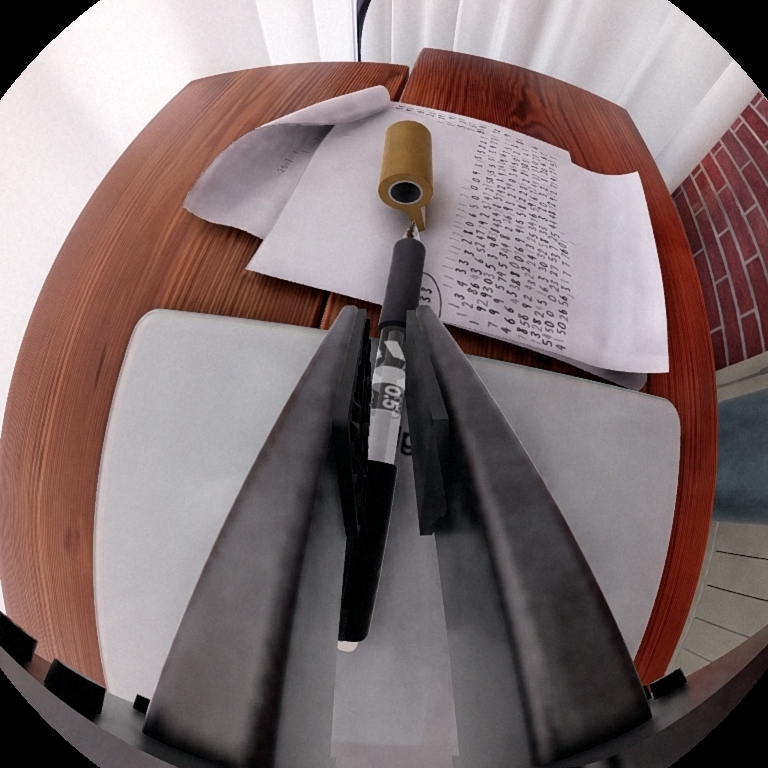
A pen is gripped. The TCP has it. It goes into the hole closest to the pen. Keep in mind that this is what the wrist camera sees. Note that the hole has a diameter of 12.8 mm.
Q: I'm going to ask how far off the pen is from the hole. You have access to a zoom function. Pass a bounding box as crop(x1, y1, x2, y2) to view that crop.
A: crop(350, 150, 510, 310)
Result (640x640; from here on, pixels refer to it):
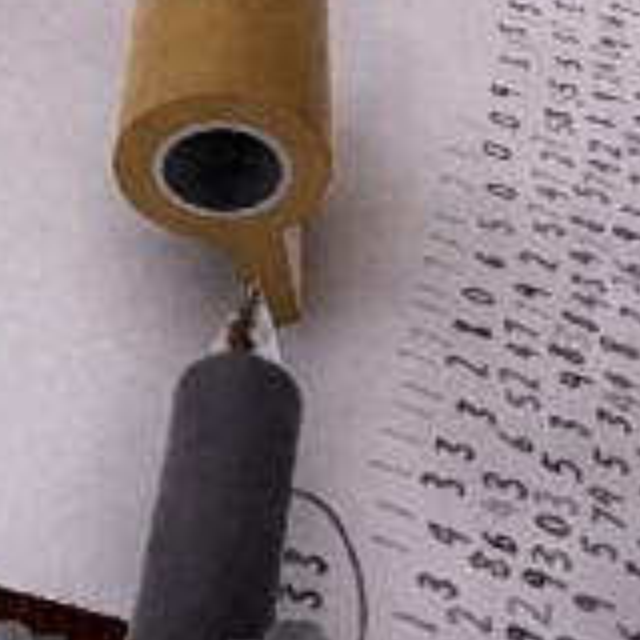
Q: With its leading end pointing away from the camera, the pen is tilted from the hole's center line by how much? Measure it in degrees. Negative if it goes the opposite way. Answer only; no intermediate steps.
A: +8
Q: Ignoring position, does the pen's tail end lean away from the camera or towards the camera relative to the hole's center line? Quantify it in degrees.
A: 8 degrees towards
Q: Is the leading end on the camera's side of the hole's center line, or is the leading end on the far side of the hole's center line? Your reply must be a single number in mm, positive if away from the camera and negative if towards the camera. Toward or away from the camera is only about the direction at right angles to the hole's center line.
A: +0.2
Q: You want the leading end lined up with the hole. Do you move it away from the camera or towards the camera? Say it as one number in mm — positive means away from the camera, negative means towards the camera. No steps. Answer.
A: -0.2
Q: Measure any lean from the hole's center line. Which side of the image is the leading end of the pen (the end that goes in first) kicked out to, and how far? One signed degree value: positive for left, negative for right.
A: -5°
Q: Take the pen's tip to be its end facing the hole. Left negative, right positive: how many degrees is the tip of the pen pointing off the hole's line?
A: 5°
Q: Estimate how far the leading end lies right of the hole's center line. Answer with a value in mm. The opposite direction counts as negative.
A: +3.9
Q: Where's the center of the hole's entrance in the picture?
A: [222, 171]
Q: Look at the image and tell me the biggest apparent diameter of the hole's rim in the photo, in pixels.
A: 121
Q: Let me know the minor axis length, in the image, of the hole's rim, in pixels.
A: 82
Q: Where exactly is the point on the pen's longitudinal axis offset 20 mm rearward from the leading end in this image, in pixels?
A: [234, 421]
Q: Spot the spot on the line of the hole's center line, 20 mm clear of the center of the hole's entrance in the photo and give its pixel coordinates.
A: [215, 308]
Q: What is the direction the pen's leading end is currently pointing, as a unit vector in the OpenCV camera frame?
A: [0.15, -0.92, 0.36]
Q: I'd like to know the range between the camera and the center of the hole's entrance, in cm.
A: 14.7 cm
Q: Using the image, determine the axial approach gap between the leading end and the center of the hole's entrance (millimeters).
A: 16.1
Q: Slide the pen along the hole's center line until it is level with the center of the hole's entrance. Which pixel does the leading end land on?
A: [259, 174]
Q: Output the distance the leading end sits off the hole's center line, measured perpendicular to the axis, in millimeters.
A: 3.9
